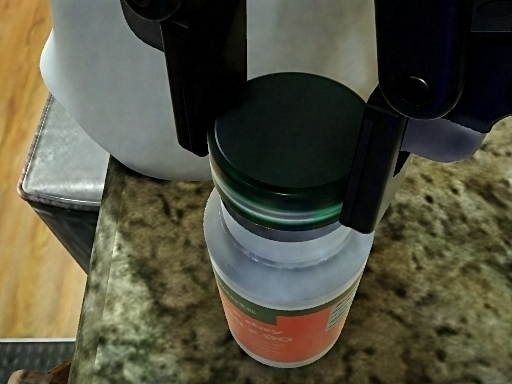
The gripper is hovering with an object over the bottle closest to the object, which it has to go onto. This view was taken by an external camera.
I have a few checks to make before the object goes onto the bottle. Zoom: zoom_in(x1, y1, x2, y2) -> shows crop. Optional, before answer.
zoom_in(130, 60, 420, 350)
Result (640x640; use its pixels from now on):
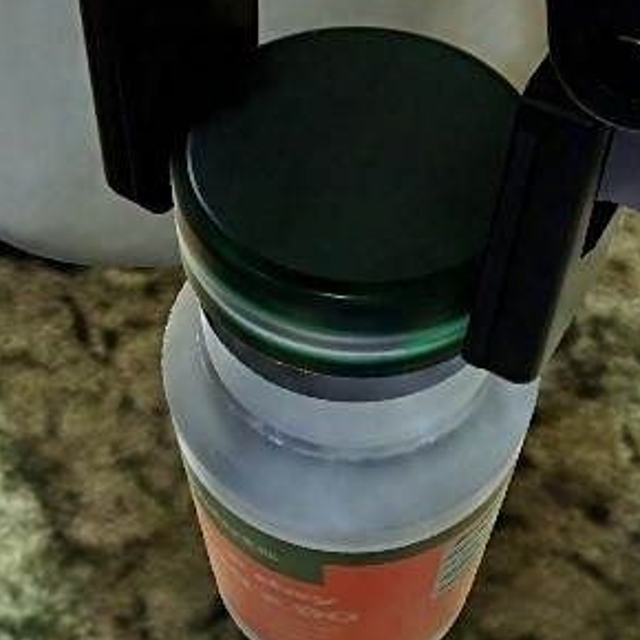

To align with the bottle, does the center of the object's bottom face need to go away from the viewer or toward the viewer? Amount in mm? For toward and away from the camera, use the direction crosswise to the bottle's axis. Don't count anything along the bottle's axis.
0.3 mm away
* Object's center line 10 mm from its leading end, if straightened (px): [357, 176]
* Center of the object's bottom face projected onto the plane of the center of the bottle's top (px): [354, 260]
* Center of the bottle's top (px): [353, 258]
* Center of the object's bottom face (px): [355, 231]
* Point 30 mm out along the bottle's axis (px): [359, 83]
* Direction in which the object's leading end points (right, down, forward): [0.01, 0.59, 0.81]
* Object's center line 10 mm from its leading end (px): [359, 171]

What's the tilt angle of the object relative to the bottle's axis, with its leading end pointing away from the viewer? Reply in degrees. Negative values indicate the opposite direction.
-4

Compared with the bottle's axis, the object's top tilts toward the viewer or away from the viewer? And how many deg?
4 degrees away
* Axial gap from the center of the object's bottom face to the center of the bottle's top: 6.0 mm
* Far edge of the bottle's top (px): [357, 134]
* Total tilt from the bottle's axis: 5 degrees
